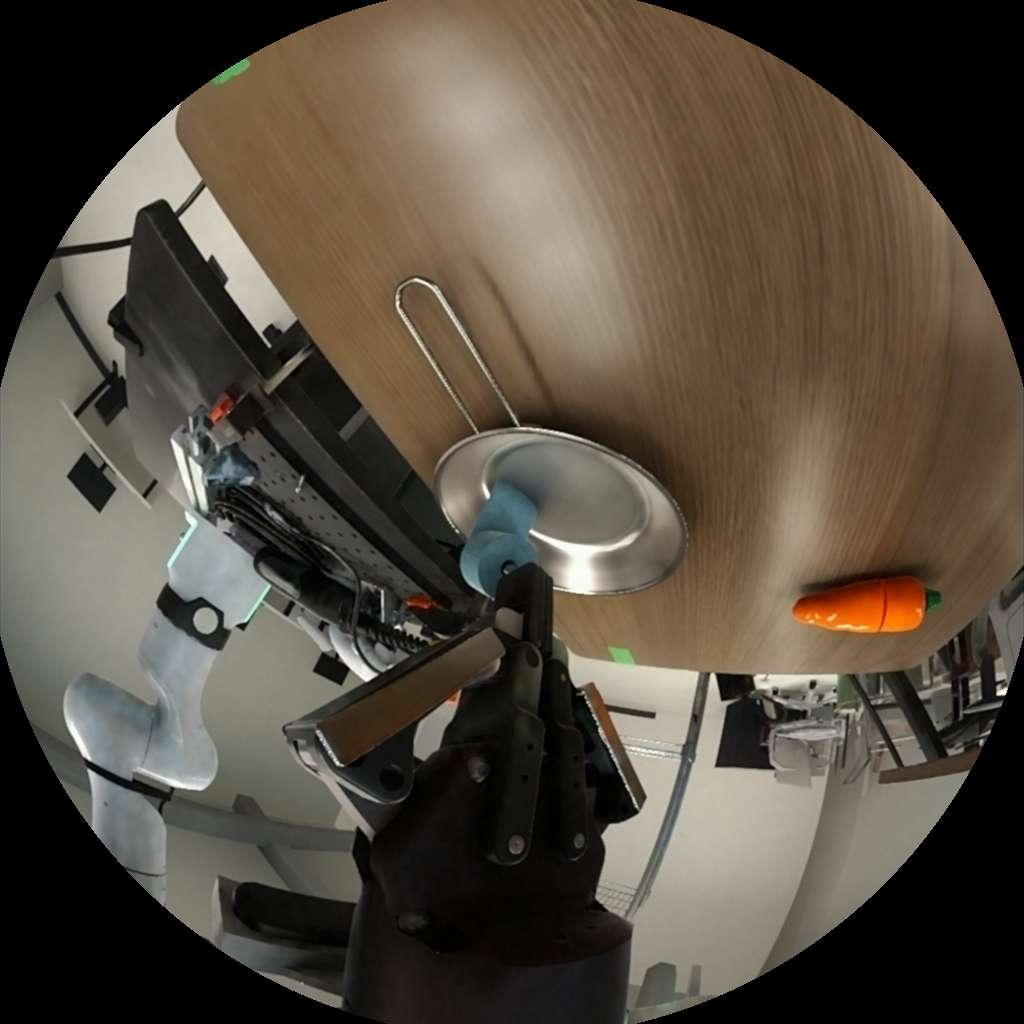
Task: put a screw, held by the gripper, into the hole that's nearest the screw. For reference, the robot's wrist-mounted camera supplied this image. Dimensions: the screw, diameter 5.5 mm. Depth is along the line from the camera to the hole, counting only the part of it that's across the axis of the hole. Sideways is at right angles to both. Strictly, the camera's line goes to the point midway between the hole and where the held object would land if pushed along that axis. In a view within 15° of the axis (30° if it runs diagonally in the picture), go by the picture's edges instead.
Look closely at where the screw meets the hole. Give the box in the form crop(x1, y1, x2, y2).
crop(450, 530, 550, 630)
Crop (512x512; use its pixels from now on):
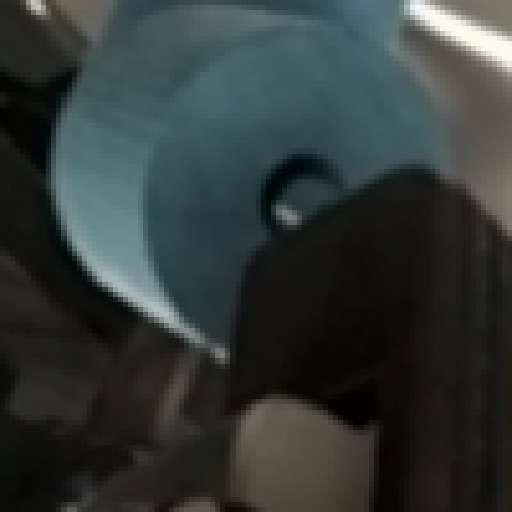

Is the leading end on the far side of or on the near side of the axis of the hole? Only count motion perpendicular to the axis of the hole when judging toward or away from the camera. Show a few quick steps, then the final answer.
Leading end at (302,207), hole at (303,199)
Gap along the axis ≈ 3.9 mm
Pushed straight in, it lands at (284,199)
Its miss has a component of 18.4 px to the near side
Scale that way ≈ 9.77 px/mm
Offset = 18.4 / 9.77 = 1.9 mm
=> near side

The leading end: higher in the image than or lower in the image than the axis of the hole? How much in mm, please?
lower, 0.7 mm
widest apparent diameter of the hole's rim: 96 px
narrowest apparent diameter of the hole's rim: 84 px
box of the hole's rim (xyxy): [260, 152, 346, 246]
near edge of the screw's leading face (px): (276,196)
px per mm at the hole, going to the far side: 9.7
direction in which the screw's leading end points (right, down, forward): [-0.42, -0.12, 0.90]
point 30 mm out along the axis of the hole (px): (475,265)
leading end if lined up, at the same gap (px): (323,207)
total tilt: 5°
